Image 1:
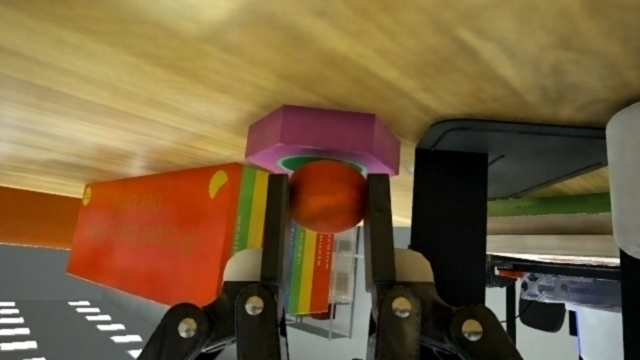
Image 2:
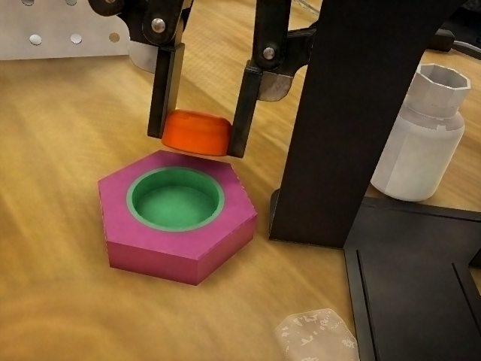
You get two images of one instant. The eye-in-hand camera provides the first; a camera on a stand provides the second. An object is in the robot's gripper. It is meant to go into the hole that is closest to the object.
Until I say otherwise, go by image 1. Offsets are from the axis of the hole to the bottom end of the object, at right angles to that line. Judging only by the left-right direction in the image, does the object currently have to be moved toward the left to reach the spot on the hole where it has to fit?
Yes

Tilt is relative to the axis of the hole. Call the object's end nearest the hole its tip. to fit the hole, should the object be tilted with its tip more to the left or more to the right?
right

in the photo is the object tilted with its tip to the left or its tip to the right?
left

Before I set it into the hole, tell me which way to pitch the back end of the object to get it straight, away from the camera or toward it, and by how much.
Away from the camera by 27.5°

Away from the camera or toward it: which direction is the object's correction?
Away from the camera.
